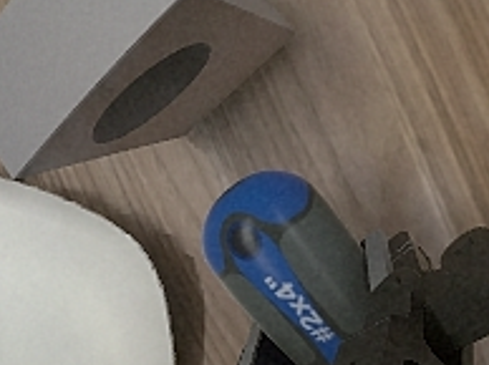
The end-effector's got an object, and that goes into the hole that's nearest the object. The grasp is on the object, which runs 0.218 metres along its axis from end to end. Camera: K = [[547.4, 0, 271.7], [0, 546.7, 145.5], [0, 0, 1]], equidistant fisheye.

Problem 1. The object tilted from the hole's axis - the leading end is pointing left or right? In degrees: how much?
Right, 1°

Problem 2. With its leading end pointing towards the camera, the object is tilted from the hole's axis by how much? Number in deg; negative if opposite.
-2

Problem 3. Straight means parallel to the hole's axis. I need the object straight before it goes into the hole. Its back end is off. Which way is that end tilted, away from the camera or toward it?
Toward the camera.

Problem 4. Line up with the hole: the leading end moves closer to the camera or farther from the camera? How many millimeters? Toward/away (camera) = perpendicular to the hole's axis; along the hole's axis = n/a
Can't tell exactly from this view: probably between 7.0 mm closer and 5.0 mm farther. A closer look or another angle would help.
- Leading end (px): (230, 187)
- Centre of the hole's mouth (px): (152, 94)
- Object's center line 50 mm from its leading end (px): (339, 323)
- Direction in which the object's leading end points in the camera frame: [-0.62, -0.77, 0.11]

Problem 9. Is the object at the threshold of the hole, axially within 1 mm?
No
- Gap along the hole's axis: 34.6 mm
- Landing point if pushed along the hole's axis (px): (155, 95)
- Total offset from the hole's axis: 2.8 mm
